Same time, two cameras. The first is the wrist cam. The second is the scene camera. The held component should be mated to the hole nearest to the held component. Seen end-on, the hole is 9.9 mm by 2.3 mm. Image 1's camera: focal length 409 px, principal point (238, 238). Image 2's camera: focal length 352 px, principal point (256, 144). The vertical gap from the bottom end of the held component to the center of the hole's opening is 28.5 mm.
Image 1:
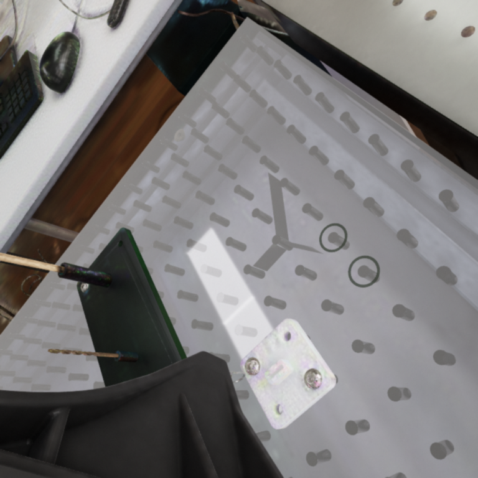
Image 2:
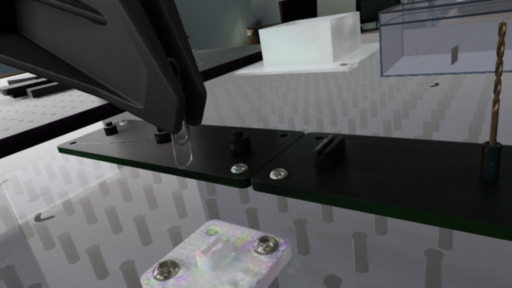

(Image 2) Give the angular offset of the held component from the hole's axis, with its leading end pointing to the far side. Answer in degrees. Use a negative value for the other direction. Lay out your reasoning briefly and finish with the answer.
Leading end at (186, 168)
30 mm back along its center line: (172, 74)
If it were straight, that would be at (162, 76)
The difference has a component of 0.0 px to the far side
At about 0.46 px/mm, that's 0.0 / 0.46 = 0.0 mm
Its tail end leans asin(0.0 / 30) = 0° that way
Answer: 0
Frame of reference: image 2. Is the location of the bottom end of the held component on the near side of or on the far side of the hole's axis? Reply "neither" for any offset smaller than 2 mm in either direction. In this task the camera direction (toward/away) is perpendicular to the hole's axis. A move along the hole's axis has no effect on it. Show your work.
Image 2: leading end at (186, 168), hole at (212, 244)
Image 1: leading end at (243, 377), hole at (275, 371)
Let g be the gap along the axis, d the offset away from image 2's camera, and s the offset to the right in image 2
s ≈ -2.4 mm
In image 2 it looks 25.2 mm out along the axis: 0.82 g + 0.57 d + 0.01 s = 25.2
In image 1 it looks 3.2 mm across the axis (down is positive): 1.0 d - 0.02 s = 3.2
Solving: g = 28.6 mm, d = 3.2 mm
Answer: far side
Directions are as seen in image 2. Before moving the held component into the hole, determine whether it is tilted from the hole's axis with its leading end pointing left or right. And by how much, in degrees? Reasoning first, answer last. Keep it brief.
Leading end at (186, 168)
30 mm back along its center line: (172, 74)
If it were straight, that would be at (162, 76)
The difference has a component of 10.2 px right
At about 3.49 px/mm, that's 10.2 / 3.49 = 2.9 mm
Its tail end leans asin(2.9 / 30) = 6° that way, so its leading end points left
Answer: left, 6 degrees
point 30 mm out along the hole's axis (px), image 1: (237, 369)
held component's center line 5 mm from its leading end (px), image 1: (235, 377)
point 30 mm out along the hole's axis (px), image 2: (193, 166)
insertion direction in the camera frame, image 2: [0.16, 0.92, 0.35]
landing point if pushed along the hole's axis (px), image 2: (204, 241)
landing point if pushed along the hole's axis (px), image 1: (279, 379)
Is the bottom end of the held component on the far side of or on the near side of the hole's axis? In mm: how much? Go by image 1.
near side, 2.2 mm
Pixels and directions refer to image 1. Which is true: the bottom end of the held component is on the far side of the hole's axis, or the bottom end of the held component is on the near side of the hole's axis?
near side
